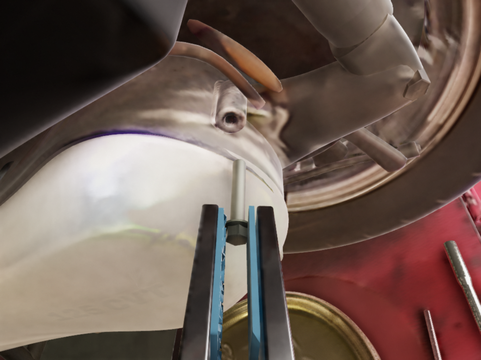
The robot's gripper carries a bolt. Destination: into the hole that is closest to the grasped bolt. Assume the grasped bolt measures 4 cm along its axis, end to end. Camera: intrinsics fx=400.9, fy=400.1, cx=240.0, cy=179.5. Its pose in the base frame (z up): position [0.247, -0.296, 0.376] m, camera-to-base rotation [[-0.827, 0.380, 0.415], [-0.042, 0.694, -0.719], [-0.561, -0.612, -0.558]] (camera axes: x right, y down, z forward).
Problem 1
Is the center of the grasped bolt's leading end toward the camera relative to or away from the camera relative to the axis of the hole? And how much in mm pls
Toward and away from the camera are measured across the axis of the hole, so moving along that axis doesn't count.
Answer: Away, 6 mm
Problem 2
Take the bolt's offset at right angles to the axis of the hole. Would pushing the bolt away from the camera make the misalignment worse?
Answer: Yes
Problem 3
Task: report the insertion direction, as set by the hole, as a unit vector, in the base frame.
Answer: [0.00, -1.00, 0.00]
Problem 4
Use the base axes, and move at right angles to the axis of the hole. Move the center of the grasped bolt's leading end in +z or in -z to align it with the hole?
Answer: +z
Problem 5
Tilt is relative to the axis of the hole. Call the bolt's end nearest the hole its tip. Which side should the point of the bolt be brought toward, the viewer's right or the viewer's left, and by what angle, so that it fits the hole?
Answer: The viewer's right, 2°
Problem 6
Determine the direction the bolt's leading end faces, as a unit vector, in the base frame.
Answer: [-0.05, -0.99, 0.11]
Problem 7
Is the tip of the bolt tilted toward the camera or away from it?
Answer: toward
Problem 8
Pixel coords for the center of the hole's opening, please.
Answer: (230, 121)
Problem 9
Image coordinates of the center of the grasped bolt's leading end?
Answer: (239, 162)
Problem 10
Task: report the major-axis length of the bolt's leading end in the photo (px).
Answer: 13 px
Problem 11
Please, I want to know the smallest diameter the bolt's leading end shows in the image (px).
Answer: 9 px
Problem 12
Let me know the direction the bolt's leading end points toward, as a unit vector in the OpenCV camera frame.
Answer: [0.02, -0.77, 0.63]
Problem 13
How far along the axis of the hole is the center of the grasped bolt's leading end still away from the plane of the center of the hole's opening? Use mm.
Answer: 22 mm
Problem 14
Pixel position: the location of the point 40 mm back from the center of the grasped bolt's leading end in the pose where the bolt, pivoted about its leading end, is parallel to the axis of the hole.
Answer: (234, 233)
